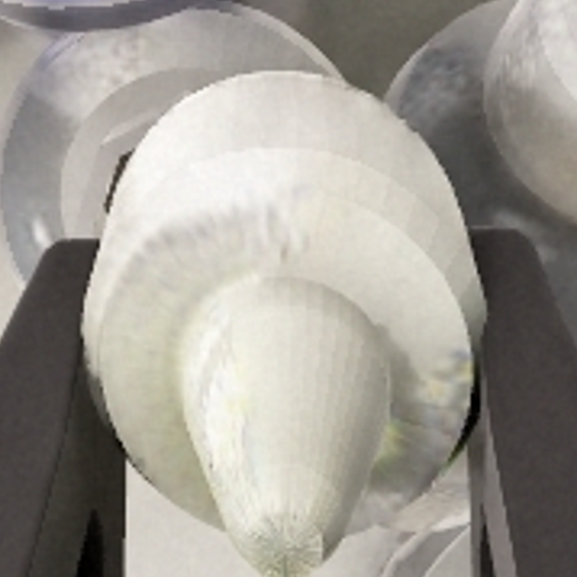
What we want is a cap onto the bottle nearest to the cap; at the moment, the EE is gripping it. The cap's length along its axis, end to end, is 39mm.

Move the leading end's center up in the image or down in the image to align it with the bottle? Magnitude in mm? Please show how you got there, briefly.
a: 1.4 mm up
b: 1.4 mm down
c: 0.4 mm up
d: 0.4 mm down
Leading end at (285, 239), bottle at (193, 225)
Gap along the axis ≈ 19.3 mm
Pushed straight on, it lands at (273, 206)
Its miss has a component of 18.5 px up in the image
Scale that way ≈ 13.38 px/mm
Offset = 18.5 / 13.38 = 1.4 mm
Answer: b
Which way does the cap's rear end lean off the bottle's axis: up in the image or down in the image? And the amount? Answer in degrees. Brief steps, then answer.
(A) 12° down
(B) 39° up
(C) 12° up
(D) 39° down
Leading end at (285, 239)
30 mm back along its center line: (273, 443)
If it were straight, that would be at (316, 318)
The difference has a component of 126.9 px down in the image
At about 20.66 px/mm, that's 126.9 / 20.66 = 6.1 mm
Its rear end leans asin(6.1 / 30) = 12° that way, so its leading end points up in the image
Answer: A
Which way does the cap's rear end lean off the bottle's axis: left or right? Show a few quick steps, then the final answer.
Leading end at (285, 239)
30 mm back along its center line: (273, 443)
If it were straight, that would be at (316, 318)
The difference has a component of 42.5 px left
At about 20.62 px/mm, that's 42.5 / 20.62 = 2.1 mm
Its rear end leans asin(2.1 / 30) = 4° that way, so its leading end points right
Answer: left
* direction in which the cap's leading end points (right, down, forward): [0.00, -0.20, 0.98]
